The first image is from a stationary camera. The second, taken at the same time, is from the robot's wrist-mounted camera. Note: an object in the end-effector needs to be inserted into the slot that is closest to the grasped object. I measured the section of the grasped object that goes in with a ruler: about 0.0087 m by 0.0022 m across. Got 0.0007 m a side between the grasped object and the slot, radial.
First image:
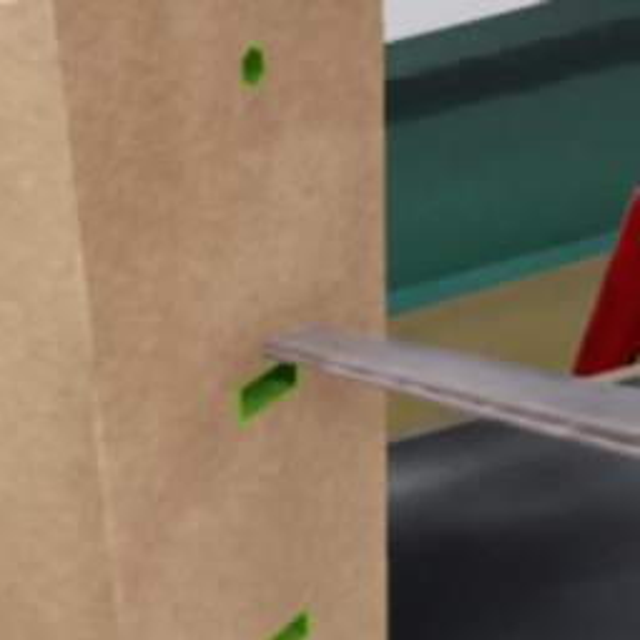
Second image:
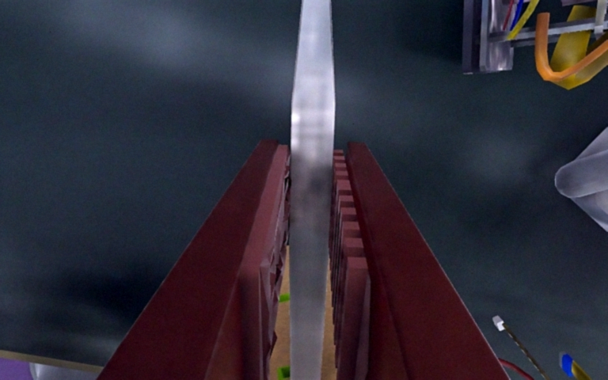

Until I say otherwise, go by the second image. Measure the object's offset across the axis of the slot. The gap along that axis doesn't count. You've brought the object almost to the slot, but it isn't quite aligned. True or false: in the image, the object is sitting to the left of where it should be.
False
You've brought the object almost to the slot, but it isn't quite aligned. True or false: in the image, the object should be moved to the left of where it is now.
True
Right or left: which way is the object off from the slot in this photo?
It's off to the right.
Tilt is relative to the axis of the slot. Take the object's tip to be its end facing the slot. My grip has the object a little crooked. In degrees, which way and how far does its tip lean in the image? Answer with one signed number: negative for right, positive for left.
10.5°
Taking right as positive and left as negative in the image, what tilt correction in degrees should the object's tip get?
10.5°
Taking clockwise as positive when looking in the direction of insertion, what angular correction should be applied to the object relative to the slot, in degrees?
-8.7°
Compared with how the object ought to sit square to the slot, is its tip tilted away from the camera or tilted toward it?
Away from the camera
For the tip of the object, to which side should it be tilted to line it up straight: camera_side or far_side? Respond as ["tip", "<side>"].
["tip", "camera_side"]
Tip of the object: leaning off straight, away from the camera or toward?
Away
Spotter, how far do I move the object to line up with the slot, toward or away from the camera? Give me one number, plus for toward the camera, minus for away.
-7.2 mm
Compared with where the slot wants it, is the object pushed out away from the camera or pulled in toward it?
Pulled in
